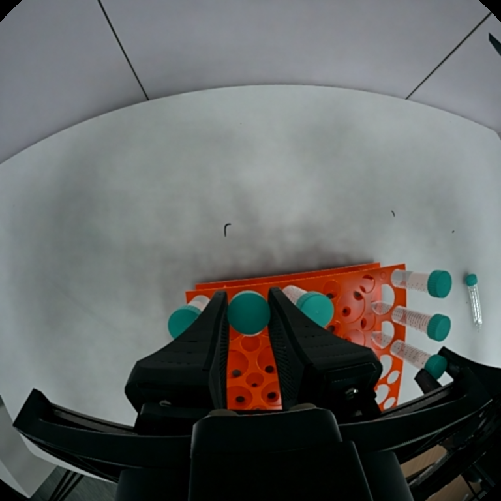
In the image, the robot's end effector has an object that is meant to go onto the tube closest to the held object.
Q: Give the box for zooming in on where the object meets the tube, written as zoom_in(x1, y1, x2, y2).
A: zoom_in(190, 240, 300, 350)
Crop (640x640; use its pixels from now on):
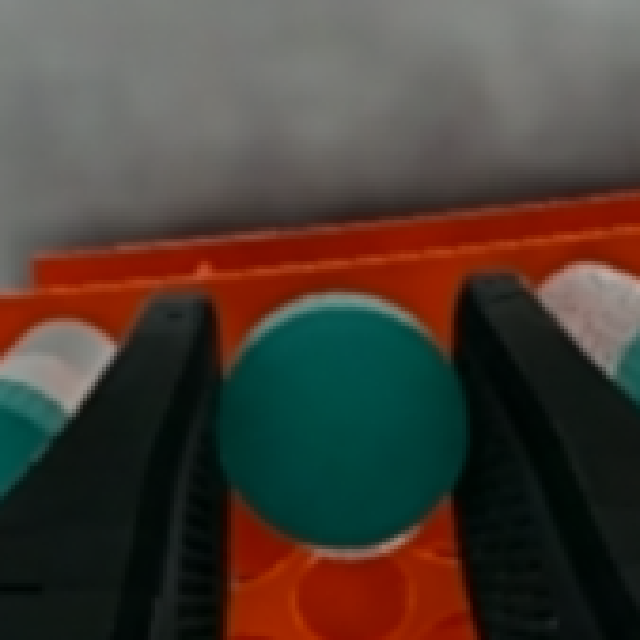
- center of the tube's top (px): [351, 475]
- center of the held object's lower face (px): [339, 411]
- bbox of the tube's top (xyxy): [262, 390, 439, 558]
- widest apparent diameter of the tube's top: 179 px
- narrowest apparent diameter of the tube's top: 167 px
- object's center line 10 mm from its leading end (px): [343, 430]
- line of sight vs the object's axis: 9 deg
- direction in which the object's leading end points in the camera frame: [-0.04, 0.10, 0.99]
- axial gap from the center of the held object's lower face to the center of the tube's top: 4.6 mm
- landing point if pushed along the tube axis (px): [337, 400]
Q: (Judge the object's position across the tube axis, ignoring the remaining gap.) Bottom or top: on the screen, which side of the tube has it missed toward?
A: top
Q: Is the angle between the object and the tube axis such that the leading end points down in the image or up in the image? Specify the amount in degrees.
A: 4 deg down
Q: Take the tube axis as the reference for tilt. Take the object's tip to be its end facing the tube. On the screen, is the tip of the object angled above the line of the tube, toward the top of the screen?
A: No
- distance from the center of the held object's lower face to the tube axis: 7.5 mm
